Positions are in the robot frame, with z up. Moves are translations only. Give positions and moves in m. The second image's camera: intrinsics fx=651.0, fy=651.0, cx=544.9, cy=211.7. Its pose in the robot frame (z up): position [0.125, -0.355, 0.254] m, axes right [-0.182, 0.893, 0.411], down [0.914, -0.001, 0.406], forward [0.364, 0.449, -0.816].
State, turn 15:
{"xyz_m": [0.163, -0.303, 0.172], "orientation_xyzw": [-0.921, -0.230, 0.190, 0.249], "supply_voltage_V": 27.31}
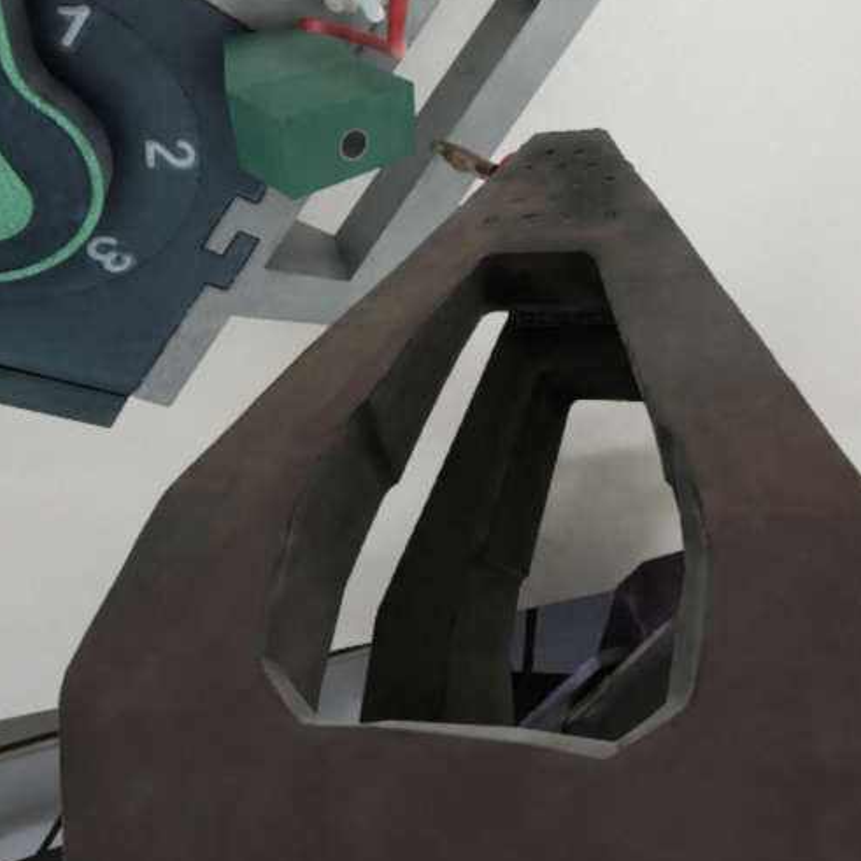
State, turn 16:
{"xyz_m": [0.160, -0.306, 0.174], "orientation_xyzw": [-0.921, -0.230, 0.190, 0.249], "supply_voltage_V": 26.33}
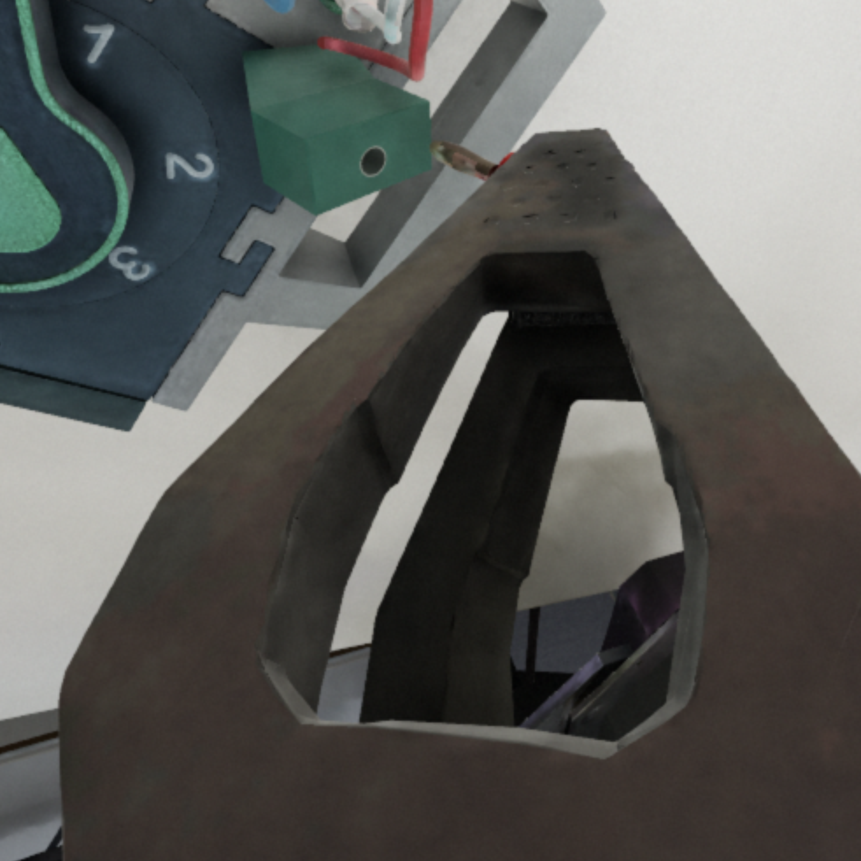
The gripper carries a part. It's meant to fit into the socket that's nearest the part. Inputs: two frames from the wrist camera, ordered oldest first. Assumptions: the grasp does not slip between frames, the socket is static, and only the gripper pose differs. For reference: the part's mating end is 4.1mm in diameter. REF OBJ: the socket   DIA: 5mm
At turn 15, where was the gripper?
[0.163, -0.303, 0.172]
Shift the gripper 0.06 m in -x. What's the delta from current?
[-0.060, 0.000, 0.000]
